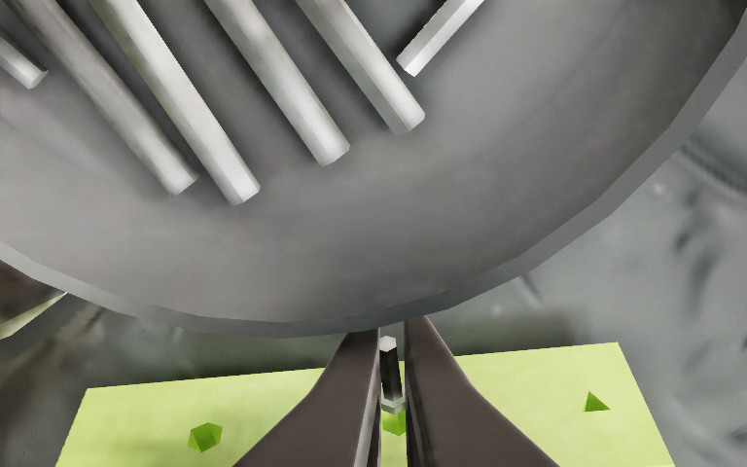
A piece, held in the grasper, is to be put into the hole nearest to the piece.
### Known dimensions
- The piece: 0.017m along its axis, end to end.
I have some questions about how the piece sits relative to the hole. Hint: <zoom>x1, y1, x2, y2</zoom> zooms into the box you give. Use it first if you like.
<zoom>330, 287, 510, 467</zoom>
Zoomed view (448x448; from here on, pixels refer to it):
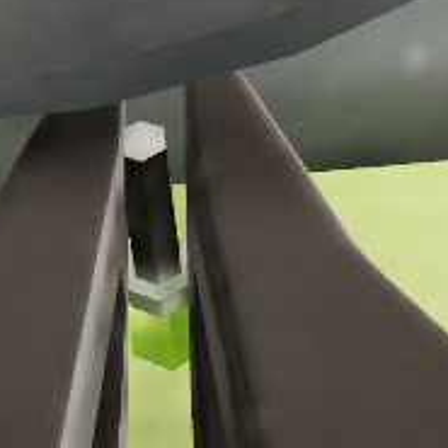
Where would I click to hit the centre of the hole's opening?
(169, 332)
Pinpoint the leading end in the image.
(161, 289)
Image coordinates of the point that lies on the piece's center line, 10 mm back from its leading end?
(149, 202)
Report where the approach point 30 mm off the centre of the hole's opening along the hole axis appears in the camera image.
(141, 74)
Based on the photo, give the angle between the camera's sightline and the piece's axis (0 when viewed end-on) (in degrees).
38
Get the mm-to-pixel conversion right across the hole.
12.2
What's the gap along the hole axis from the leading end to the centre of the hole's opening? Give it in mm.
9.8 mm
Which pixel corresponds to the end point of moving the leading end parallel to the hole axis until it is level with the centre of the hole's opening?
(169, 365)
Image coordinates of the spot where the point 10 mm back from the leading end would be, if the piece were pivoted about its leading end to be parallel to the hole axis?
(151, 203)
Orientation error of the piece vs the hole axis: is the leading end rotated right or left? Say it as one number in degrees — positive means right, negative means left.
1
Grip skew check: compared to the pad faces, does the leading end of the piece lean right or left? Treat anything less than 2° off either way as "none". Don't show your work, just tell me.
Right
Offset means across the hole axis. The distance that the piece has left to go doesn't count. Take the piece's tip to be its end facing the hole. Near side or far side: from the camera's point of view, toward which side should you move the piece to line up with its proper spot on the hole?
Far side
